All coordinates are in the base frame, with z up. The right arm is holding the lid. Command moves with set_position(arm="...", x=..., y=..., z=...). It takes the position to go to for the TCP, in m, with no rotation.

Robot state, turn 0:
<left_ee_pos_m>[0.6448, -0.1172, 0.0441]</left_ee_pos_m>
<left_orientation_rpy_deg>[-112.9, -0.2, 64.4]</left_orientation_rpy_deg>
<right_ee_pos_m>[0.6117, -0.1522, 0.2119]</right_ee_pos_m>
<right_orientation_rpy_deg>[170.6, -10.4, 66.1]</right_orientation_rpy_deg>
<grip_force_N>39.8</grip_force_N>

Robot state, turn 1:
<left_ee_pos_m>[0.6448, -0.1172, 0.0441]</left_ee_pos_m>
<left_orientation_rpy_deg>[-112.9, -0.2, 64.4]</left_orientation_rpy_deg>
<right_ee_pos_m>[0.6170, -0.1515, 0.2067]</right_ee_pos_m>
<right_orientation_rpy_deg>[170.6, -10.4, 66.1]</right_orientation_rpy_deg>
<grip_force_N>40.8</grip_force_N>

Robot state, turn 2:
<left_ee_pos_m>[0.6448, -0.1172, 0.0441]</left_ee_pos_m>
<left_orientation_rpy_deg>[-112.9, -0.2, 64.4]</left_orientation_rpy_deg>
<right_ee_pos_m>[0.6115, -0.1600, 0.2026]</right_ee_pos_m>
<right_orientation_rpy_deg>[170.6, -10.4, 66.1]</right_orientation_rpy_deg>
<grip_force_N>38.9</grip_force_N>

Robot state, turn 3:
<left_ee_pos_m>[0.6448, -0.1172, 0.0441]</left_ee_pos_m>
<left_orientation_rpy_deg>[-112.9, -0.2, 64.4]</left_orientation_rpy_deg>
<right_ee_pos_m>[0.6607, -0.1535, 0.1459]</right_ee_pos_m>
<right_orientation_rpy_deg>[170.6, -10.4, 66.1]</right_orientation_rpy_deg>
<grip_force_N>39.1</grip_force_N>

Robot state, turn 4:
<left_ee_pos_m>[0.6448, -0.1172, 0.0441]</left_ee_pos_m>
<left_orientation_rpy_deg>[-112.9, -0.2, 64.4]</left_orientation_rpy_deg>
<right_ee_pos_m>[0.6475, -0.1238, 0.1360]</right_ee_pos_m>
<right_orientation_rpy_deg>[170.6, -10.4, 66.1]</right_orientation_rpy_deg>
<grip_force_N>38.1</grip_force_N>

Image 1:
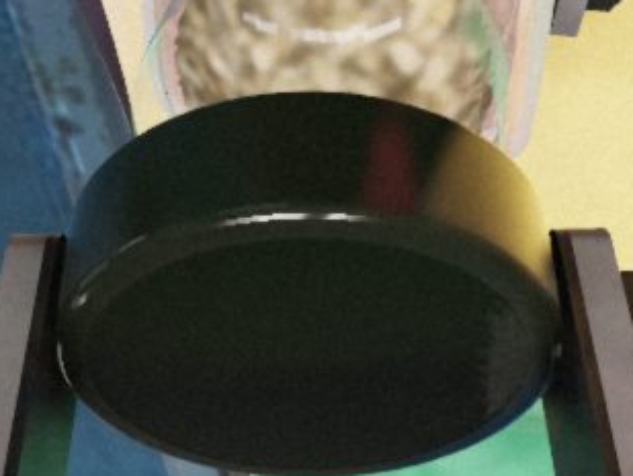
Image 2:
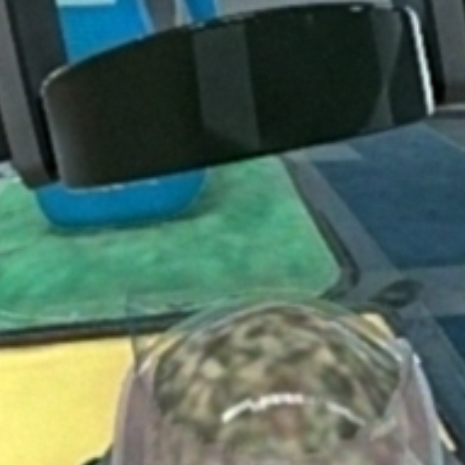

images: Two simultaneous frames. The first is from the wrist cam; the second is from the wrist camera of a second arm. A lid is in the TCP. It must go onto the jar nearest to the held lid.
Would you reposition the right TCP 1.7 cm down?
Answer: set_position(arm="right", x=0.6475, y=-0.1238, z=0.1190)
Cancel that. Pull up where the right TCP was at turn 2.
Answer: [0.6115, -0.1600, 0.2026]
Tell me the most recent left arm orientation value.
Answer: [-112.9, -0.2, 64.4]
